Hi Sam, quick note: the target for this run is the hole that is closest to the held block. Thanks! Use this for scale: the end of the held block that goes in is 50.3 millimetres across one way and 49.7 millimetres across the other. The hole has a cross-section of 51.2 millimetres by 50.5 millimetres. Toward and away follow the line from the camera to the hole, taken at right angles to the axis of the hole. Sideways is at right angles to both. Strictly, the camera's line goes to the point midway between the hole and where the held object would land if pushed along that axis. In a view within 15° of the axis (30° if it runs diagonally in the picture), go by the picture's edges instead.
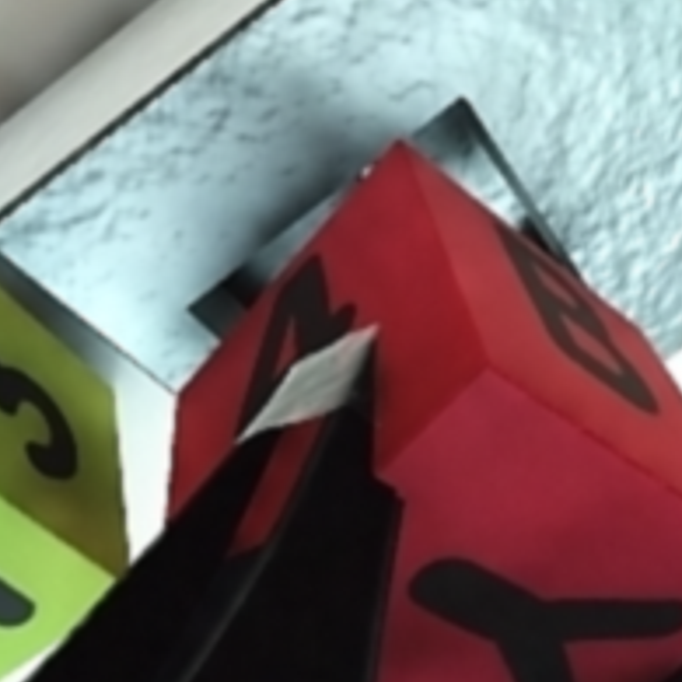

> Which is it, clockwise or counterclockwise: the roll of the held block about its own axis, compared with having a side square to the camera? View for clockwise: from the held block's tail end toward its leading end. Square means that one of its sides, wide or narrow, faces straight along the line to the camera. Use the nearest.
Counterclockwise
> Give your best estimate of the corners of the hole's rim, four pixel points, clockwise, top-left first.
(182, 308), (463, 94), (605, 312), (375, 479)
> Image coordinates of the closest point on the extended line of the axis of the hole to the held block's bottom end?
(438, 353)
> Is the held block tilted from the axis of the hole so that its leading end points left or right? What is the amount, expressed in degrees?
6.9 degrees right
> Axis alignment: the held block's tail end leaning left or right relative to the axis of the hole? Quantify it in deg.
6.9 degrees left
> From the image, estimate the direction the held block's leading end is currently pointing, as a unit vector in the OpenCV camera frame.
[-0.18, -0.53, 0.83]
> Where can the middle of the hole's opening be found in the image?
(413, 310)
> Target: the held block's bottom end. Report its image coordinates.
(414, 359)
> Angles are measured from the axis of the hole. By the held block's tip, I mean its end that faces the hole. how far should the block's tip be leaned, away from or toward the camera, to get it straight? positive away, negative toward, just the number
-5.6°
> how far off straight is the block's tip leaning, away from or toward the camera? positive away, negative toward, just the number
+5.6°
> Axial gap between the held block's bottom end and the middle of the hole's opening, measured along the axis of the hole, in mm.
11.9 mm
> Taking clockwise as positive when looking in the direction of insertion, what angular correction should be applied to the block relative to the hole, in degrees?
14.7°
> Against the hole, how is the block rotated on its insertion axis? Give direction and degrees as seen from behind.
Anticlockwise 14.7°
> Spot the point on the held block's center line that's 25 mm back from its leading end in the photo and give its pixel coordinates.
(446, 471)
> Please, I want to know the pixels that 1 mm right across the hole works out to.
6.3
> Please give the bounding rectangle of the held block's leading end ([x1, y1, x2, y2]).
[172, 135, 641, 528]
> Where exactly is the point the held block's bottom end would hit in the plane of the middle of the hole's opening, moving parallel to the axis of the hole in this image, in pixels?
(391, 315)
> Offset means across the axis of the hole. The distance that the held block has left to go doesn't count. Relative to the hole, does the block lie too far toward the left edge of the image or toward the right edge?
It lies too far toward the left edge.
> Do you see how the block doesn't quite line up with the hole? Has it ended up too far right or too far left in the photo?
It's ended up too far left.
